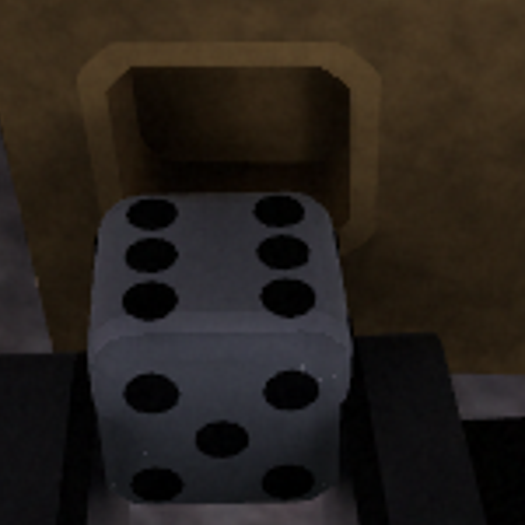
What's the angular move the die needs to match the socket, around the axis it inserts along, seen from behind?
2.7 degrees counterclockwise

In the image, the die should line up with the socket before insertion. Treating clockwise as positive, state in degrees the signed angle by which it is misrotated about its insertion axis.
+2.7°

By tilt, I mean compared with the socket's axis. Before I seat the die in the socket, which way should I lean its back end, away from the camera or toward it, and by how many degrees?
Away from the camera, by 6.6 degrees.

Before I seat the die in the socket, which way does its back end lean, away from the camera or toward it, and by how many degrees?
Toward the camera, by 6.6 degrees.

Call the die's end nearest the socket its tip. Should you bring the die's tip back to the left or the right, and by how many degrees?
The right, 5.5°
